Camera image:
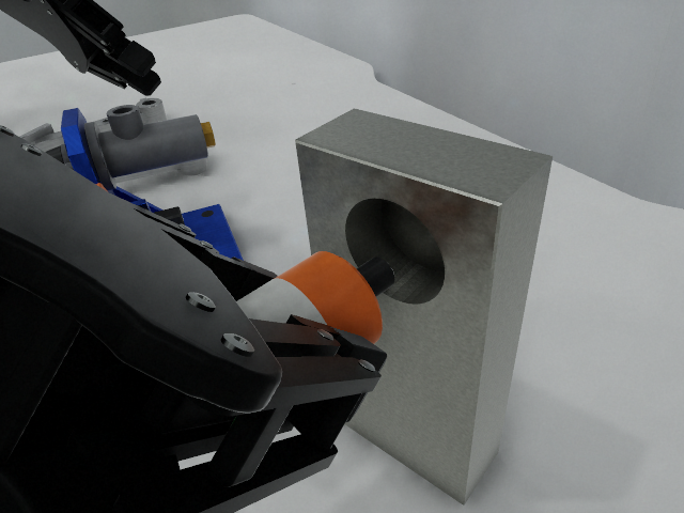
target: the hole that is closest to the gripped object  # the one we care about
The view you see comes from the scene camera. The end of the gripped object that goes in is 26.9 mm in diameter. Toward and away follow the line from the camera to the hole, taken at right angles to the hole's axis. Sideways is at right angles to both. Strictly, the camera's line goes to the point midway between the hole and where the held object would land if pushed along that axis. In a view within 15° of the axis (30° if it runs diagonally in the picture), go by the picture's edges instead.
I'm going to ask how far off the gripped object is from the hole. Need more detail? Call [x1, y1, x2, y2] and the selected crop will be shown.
[250, 150, 460, 360]
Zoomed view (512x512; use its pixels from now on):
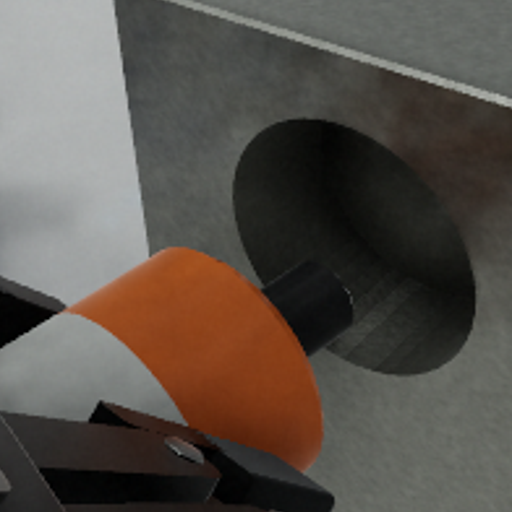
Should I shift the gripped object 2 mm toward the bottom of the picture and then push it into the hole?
Not yet. That move goes the wrong way. Swing the gripped object's rear end 5° toward the bottom of the picture and 6° nearer to the camera, pivoting on its leading end. Move the gripped object 2 mm toward the top of the picture. Then guide it straight in.
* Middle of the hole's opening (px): (346, 252)
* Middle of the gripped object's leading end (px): (327, 294)
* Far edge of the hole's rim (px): (280, 309)
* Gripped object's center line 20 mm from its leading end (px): (188, 390)
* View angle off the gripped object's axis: 58°
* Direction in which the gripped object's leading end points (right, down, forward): [0.74, -0.47, 0.49]
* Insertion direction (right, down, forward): [0.64, -0.50, 0.58]
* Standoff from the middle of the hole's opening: 5 mm
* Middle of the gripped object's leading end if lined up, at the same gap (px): (321, 273)
